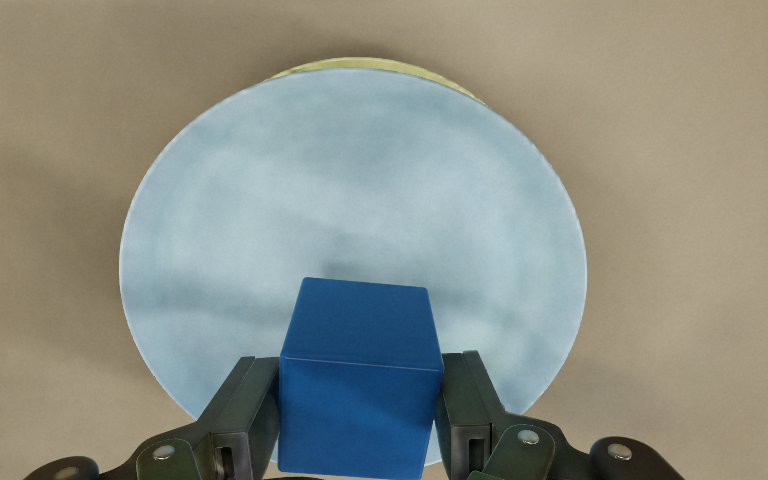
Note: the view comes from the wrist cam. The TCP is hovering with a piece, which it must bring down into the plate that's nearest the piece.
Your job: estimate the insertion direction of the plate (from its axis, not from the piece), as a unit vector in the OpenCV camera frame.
[-0.01, -0.40, 0.92]
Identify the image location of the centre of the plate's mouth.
[356, 312]
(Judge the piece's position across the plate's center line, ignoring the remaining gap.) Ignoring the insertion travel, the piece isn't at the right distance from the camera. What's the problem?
It's too far from the camera.
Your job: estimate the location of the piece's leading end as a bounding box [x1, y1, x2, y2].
[298, 274, 427, 384]
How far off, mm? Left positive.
-2.1 mm
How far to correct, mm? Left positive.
2.1 mm
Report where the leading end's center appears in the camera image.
[360, 332]
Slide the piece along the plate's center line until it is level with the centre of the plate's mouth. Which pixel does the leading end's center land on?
[360, 330]
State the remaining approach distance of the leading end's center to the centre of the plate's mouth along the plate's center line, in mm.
1.4 mm
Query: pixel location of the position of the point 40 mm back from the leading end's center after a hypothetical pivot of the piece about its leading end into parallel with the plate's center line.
[356, 403]
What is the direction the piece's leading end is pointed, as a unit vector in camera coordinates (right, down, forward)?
[-0.02, -0.41, 0.91]
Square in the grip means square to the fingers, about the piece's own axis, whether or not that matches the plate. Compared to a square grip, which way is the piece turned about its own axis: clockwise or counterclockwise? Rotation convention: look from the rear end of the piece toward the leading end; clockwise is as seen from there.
clockwise
